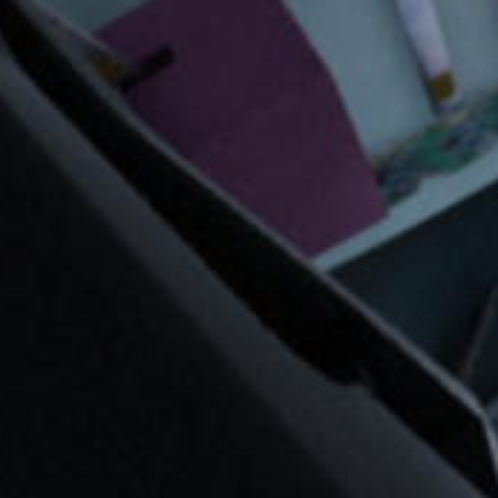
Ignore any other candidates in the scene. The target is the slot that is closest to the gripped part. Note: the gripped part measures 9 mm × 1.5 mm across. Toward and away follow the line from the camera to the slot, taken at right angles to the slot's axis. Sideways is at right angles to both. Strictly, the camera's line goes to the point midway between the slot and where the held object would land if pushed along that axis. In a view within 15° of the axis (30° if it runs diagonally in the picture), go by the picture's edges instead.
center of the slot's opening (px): (142, 70)
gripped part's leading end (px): (116, 84)
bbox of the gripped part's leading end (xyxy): [94, 66, 139, 102]
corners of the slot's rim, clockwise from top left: (110, 78), (168, 44), (176, 61), (116, 96)
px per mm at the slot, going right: 5.7
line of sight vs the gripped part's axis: 28.5 degrees
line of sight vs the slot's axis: 45.1 degrees
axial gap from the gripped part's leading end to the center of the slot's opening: 3.0 mm
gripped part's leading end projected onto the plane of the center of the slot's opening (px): (124, 94)
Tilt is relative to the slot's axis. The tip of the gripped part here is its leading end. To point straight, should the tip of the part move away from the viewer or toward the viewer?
toward
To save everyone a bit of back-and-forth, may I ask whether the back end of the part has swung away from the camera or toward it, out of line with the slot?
Toward
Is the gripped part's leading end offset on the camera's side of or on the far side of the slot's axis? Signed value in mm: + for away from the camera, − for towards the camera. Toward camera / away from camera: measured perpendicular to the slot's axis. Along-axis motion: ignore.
-1.7
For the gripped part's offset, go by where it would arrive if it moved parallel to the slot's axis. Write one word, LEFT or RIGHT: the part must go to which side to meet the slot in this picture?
RIGHT
